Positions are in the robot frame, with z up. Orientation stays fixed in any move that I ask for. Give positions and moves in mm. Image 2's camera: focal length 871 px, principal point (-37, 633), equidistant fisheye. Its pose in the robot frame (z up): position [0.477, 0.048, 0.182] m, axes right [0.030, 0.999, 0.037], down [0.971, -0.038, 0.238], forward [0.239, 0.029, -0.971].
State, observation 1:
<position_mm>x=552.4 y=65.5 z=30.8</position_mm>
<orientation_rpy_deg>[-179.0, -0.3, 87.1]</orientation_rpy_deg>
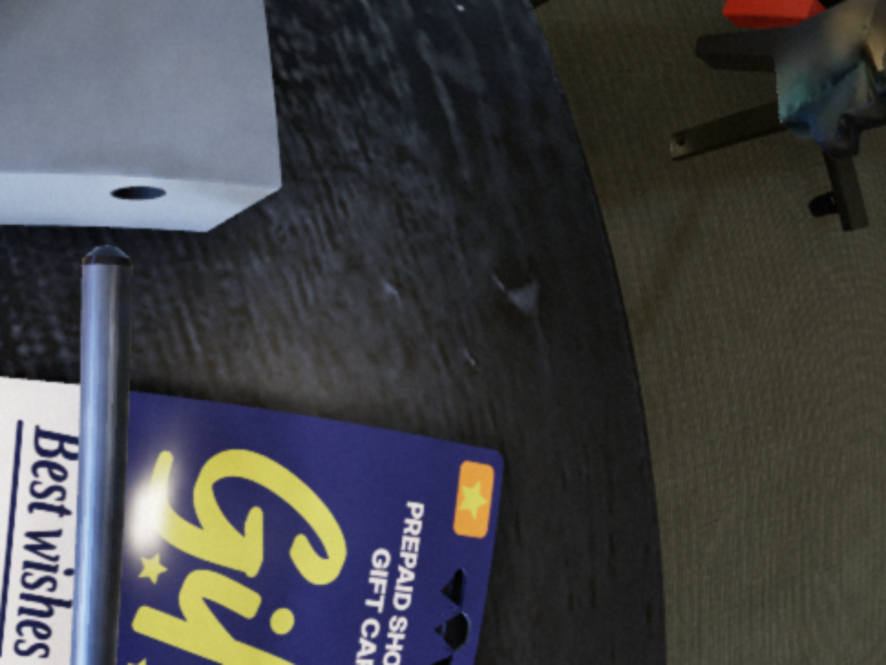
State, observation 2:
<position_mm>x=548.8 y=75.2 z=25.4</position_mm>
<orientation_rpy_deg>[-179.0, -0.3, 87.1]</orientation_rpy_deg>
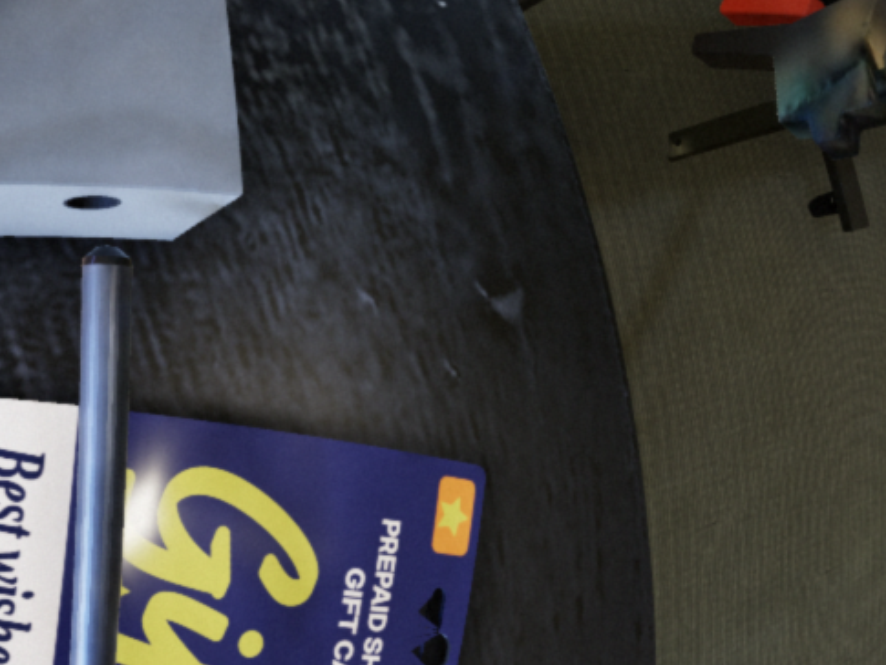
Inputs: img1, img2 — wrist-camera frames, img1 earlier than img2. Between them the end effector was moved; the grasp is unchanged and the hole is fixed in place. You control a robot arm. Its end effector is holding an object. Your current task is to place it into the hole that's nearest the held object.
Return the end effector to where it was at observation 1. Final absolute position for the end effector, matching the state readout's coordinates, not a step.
x=552.4 y=65.5 z=30.8
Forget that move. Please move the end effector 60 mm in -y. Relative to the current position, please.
x=0.0 y=-60.0 z=0.0
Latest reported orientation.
[-179.0, -0.3, 87.1]
